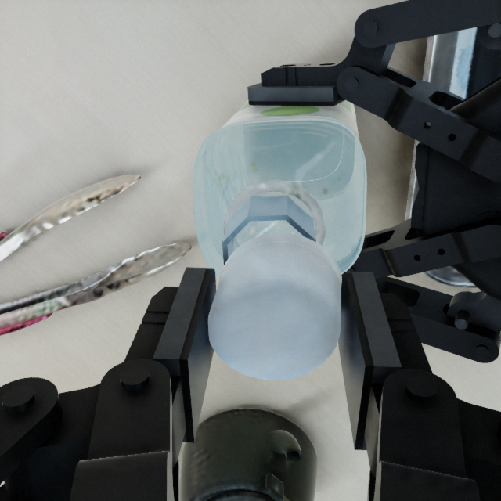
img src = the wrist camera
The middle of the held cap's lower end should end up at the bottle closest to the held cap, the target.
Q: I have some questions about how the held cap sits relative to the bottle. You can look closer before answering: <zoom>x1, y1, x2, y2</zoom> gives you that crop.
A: <zoom>170, 220, 370, 420</zoom>
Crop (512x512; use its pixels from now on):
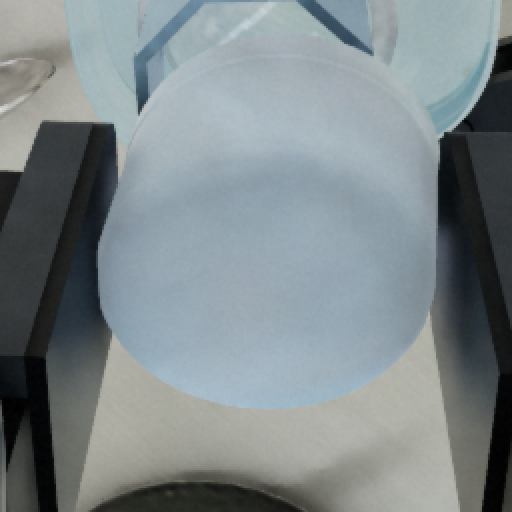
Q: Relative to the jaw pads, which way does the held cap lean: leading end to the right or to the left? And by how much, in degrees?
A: 0°
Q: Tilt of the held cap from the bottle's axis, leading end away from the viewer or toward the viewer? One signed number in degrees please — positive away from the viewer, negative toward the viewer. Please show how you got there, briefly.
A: If it were straight, the held cap would be seen about 28° from end-on
It's seen about 36° from end-on
Its tail end leans 36 - 28 = 8° away from the viewer, so its leading end points toward the viewer
So: -8
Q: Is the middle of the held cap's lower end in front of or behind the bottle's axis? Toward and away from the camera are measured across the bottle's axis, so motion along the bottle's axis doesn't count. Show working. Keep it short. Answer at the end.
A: Leading end at (283, 164), bottle at (255, 100)
Gap along the axis ≈ 7.8 mm
Pushed straight on, it lands at (283, 130)
Its miss has a component of 29.7 px away from the viewer
Scale that way ≈ 8.26 px/mm
Offset = 29.7 / 8.26 = 3.6 mm
So: Behind
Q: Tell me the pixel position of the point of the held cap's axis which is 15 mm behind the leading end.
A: (282, 258)
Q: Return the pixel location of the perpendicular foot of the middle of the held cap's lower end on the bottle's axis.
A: (254, 132)
